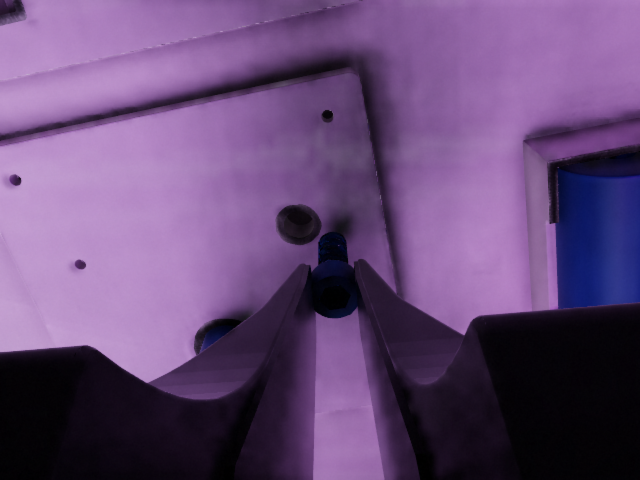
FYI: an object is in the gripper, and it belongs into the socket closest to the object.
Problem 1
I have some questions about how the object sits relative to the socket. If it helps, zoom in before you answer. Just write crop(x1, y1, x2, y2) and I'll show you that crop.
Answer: crop(220, 160, 390, 330)
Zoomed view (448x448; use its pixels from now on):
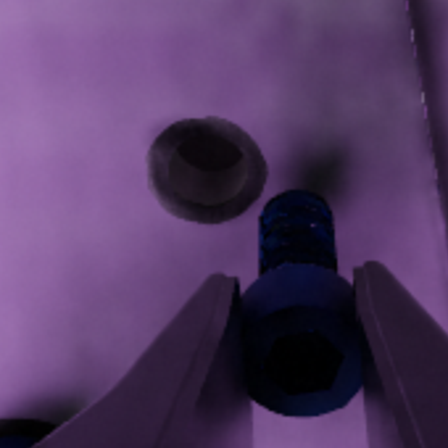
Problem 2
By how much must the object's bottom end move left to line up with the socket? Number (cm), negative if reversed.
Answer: 1.0
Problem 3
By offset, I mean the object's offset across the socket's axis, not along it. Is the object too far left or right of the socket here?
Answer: right
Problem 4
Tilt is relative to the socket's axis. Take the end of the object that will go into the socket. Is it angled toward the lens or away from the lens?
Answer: Toward the lens
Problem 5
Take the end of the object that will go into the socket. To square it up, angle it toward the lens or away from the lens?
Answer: Away from the lens
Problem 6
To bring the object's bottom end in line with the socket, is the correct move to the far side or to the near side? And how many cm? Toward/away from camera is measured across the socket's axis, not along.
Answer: Near side, 0.4 cm
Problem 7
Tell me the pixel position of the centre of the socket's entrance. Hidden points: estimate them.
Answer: (208, 171)
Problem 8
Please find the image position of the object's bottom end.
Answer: (296, 220)
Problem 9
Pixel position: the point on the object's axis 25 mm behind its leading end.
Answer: (301, 344)
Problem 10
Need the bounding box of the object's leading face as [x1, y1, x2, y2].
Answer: [258, 187, 333, 253]
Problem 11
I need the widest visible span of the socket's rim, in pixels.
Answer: 80 px
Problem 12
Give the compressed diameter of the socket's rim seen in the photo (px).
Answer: 72 px
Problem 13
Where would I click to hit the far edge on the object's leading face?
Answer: (294, 253)
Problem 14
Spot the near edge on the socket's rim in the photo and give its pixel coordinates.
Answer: (209, 134)
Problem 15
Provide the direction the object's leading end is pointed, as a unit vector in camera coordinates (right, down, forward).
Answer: [0.00, -0.46, 0.89]
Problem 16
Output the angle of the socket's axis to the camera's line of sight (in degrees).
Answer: 24 degrees
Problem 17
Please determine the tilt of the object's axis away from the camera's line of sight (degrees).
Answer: 28 degrees
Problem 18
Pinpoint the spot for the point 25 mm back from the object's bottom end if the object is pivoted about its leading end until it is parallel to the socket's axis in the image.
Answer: (298, 335)
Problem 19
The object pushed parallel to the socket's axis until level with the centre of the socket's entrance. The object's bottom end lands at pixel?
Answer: (295, 205)
